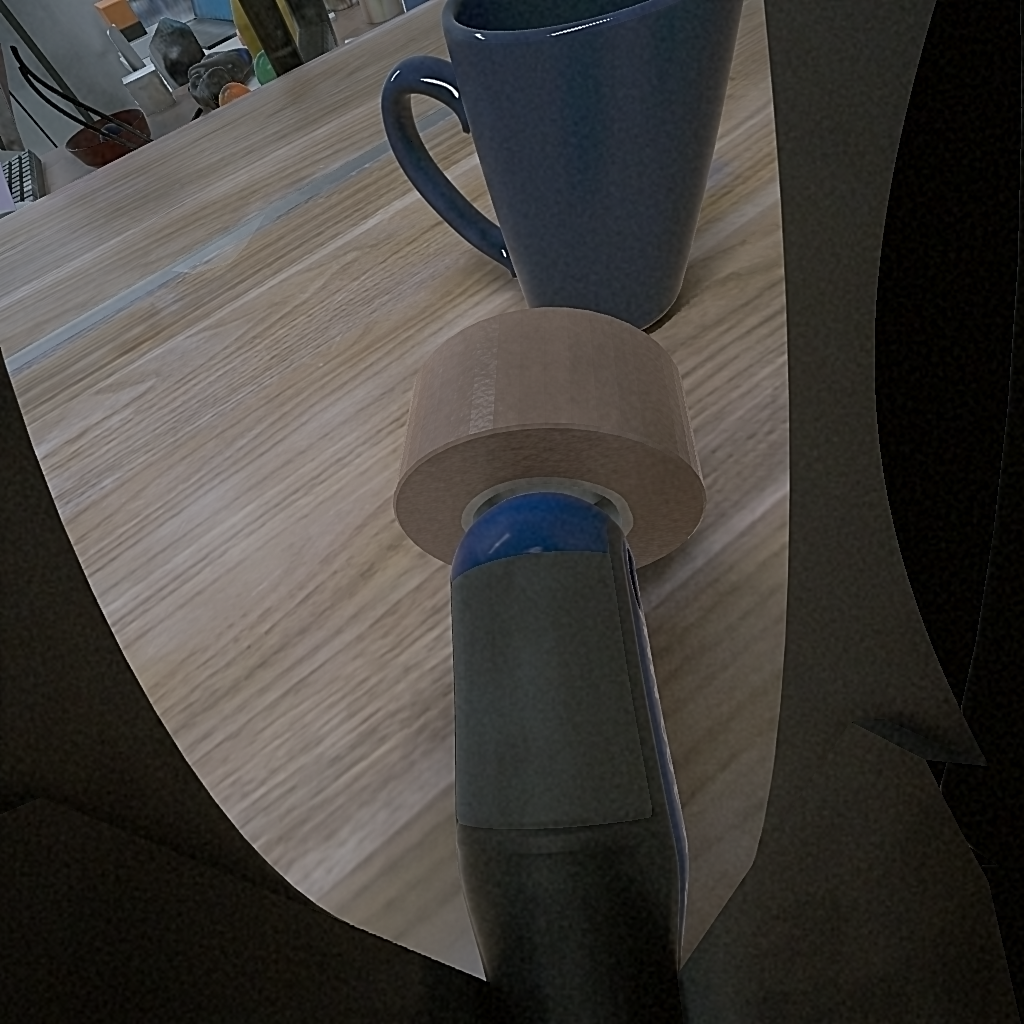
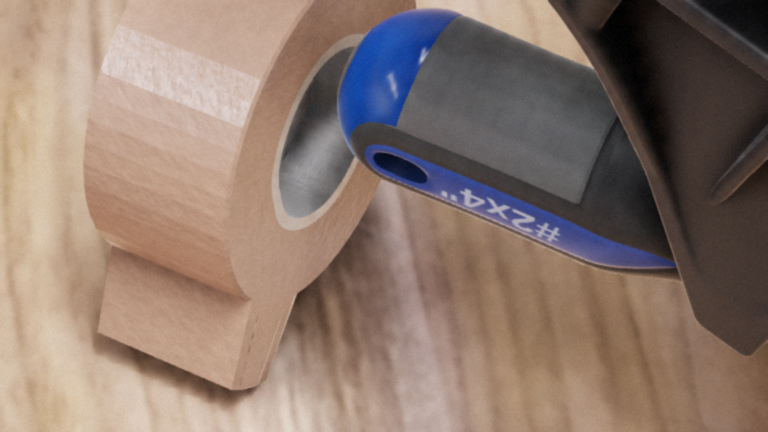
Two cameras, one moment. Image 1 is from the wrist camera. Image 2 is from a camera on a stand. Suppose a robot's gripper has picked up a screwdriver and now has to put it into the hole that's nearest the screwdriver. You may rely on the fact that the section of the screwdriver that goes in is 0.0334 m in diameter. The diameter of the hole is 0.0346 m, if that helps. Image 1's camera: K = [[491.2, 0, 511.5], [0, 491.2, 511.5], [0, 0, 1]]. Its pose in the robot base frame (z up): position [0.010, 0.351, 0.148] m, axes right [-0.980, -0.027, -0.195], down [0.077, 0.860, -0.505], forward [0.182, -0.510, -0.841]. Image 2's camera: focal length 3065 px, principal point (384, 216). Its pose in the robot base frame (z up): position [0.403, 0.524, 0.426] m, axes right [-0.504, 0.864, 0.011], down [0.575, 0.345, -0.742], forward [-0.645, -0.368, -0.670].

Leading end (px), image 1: (534, 504)
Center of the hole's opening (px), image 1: (546, 525)
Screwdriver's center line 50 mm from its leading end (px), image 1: (565, 793)
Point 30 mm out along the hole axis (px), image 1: (547, 654)
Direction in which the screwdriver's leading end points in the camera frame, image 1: [-0.07, -0.90, 0.42]
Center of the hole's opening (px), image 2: (326, 132)
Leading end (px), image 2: (351, 67)
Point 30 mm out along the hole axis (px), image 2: (464, 186)
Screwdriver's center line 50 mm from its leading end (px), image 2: (596, 169)
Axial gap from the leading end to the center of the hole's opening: 5.3 mm
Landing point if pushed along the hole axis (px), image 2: (327, 58)
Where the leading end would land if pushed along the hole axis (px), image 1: (534, 482)
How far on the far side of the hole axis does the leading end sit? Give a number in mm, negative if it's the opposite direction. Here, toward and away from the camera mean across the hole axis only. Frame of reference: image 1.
-17.8
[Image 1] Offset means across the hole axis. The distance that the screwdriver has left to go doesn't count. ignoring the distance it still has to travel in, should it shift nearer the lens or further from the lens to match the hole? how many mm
further from the lens, 17.8 mm
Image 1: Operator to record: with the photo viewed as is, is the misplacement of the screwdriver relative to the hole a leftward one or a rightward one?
Leftward
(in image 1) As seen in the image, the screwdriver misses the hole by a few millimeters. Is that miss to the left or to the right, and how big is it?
To the left, 2.5 mm
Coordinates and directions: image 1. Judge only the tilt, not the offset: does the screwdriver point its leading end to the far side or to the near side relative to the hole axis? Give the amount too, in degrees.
Near side, 6°
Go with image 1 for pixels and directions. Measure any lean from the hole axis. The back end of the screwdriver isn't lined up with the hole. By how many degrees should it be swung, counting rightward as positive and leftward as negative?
-6°
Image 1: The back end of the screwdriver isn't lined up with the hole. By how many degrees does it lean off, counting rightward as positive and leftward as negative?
+6°
